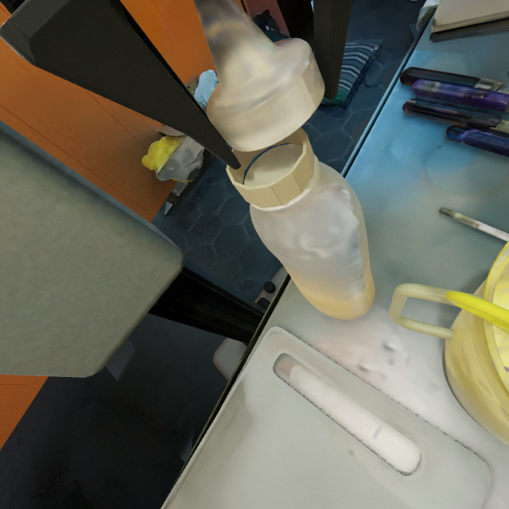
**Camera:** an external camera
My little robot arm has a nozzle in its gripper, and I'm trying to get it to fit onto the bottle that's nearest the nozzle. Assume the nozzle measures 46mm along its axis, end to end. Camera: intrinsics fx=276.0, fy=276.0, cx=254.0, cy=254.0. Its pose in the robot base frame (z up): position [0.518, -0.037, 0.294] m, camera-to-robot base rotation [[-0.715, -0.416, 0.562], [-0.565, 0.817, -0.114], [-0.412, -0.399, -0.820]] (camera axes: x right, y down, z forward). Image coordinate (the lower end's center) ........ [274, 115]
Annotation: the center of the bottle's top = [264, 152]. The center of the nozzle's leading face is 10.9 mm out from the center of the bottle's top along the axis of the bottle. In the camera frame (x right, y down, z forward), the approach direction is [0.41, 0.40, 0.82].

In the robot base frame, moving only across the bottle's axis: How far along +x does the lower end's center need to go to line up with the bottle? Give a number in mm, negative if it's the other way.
2.7

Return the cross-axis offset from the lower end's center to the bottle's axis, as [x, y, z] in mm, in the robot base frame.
[2.7, 11.0, 0.0]

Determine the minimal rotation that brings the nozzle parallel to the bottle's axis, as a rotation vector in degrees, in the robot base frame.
[-5, -9, 0]

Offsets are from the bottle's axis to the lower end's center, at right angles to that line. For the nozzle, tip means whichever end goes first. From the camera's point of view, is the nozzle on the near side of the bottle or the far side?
The far side.

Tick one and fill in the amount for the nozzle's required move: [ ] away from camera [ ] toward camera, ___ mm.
Toward camera, 4.2 mm

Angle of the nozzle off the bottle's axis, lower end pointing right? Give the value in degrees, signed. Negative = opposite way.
1

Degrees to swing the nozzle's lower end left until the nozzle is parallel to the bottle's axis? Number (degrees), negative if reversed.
1

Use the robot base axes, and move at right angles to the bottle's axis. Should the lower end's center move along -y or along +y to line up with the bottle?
+y

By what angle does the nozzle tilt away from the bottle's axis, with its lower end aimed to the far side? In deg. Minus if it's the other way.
-10

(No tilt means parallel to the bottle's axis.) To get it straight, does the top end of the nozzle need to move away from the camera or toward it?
Toward
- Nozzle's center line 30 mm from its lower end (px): [236, 35]
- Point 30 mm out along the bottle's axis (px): [232, 93]
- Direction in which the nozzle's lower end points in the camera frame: [0.47, 0.52, 0.71]
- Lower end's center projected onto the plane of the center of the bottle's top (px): [282, 135]
